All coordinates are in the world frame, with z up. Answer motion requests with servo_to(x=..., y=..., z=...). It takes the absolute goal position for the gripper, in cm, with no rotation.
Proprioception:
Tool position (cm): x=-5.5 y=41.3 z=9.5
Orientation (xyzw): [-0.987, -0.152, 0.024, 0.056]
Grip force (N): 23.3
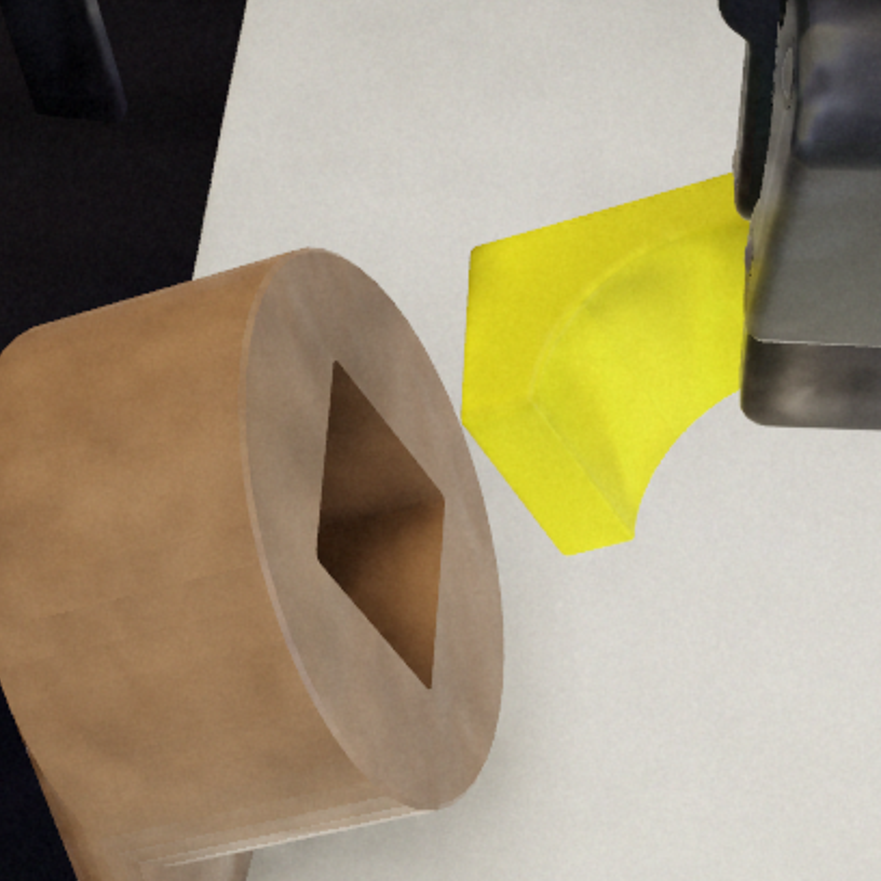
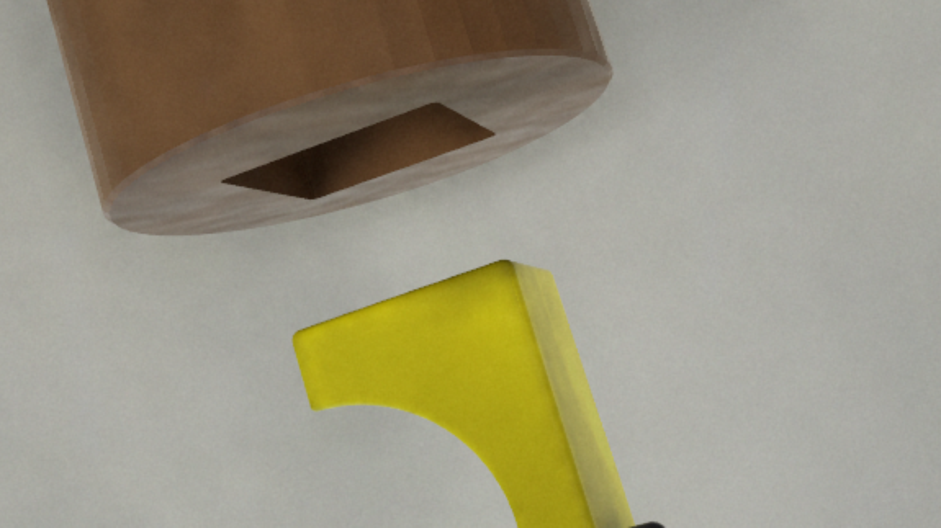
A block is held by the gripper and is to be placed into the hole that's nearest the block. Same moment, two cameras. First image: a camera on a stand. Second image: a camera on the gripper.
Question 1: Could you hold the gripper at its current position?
servo_to(x=-5.5, y=41.3, z=9.5)
